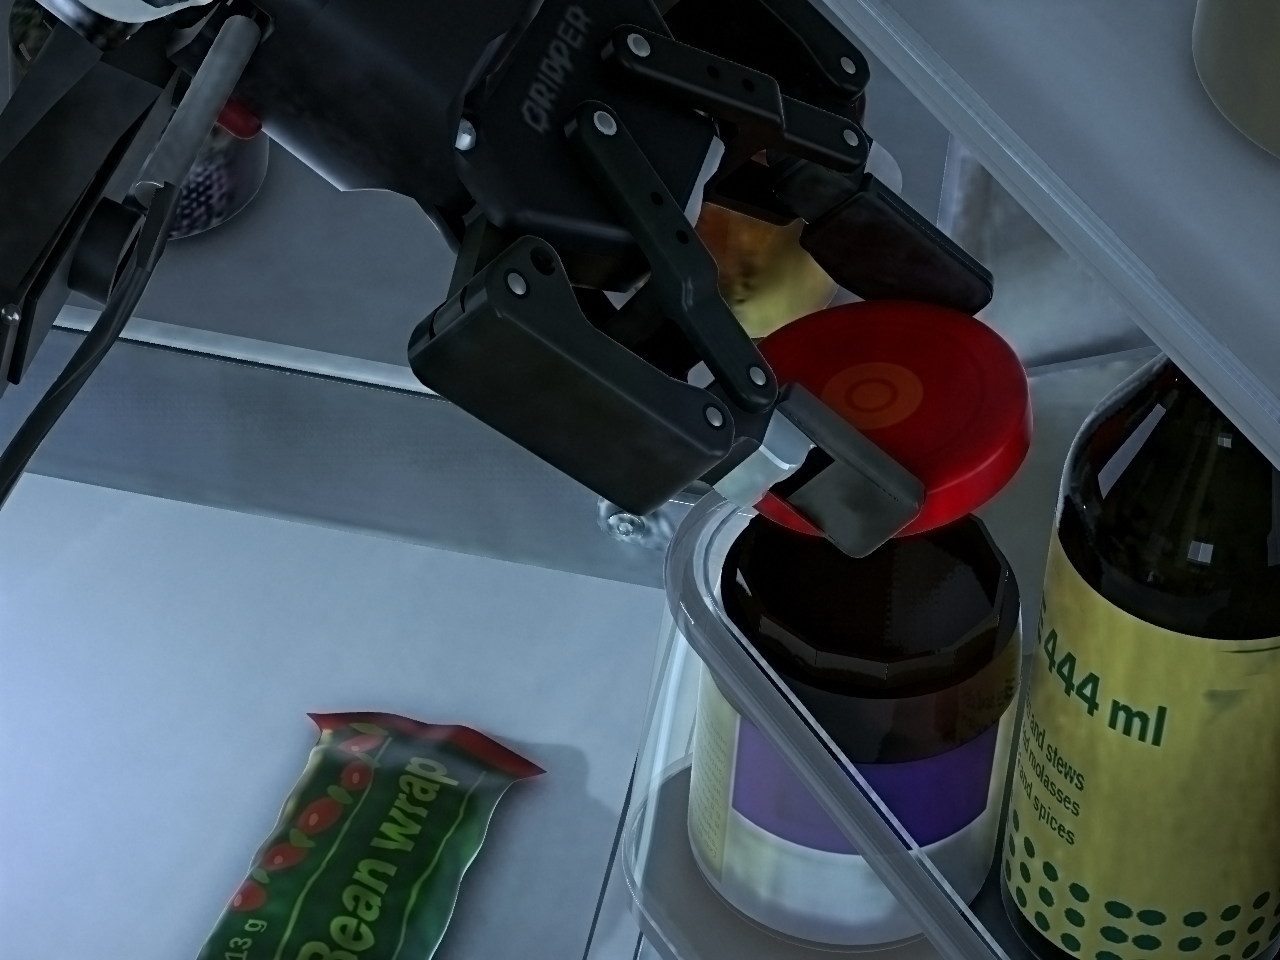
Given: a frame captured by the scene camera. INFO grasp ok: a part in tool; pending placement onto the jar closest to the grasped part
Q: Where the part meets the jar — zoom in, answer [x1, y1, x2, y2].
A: [590, 210, 1190, 810]
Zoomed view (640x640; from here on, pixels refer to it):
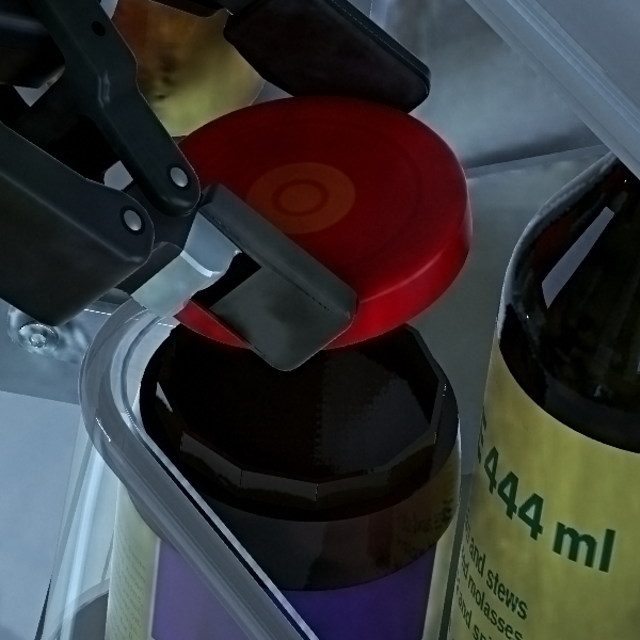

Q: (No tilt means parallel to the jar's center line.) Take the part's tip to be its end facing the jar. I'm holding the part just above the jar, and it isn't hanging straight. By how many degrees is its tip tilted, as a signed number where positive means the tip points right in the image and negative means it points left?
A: 12.0°

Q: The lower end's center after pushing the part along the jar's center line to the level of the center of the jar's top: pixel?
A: [284, 388]

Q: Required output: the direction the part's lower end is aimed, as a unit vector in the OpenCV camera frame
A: [0.13, 0.74, 0.66]

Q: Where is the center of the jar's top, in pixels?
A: [302, 379]

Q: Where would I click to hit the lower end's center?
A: [306, 241]

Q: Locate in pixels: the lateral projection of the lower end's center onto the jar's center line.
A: [324, 232]

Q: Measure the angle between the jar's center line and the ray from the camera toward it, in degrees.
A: 46.8 deg

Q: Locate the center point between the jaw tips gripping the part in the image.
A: [387, 237]

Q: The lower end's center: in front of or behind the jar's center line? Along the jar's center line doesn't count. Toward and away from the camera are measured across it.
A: In front

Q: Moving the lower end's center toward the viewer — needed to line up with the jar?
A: No

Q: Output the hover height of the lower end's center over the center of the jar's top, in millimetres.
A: 39 mm

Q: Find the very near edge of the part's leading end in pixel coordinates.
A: [289, 354]
